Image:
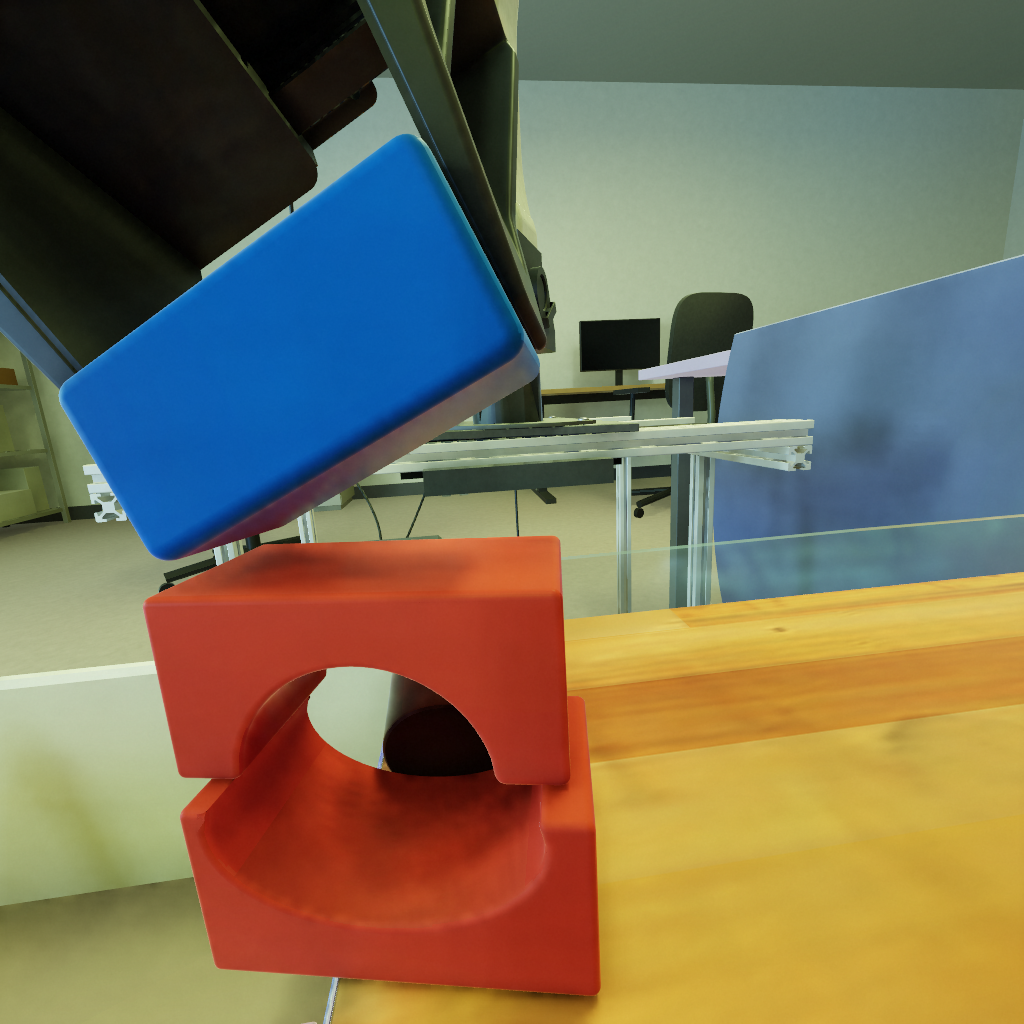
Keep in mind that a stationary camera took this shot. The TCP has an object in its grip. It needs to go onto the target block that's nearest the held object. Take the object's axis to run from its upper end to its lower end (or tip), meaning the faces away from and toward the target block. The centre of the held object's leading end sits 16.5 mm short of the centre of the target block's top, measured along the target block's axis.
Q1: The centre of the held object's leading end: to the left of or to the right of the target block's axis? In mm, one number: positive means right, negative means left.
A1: 0.6

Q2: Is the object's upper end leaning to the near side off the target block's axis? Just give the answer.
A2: No

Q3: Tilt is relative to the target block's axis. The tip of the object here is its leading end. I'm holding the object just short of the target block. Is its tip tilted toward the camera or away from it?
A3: Toward the camera.

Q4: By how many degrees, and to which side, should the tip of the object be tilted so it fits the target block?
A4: 22° to the left

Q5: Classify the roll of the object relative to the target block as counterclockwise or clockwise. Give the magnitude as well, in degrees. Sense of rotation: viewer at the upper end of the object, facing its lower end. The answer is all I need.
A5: Clockwise, 2°

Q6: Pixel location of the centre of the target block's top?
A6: (379, 561)

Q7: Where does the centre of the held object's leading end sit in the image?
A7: (371, 462)

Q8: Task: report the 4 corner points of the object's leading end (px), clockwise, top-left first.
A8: (154, 570), (528, 346), (544, 375), (279, 529)

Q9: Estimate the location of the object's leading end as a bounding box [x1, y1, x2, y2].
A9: [154, 346, 544, 570]

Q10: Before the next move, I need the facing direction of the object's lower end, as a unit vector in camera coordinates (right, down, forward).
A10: [0.48, 0.87, 0.08]

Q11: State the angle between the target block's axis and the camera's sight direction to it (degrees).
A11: 74°

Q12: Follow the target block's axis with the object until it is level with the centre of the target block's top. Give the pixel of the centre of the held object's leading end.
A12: (382, 561)

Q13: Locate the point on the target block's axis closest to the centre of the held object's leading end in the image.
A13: (367, 462)

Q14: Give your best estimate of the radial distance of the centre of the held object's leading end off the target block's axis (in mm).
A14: 0.8 mm
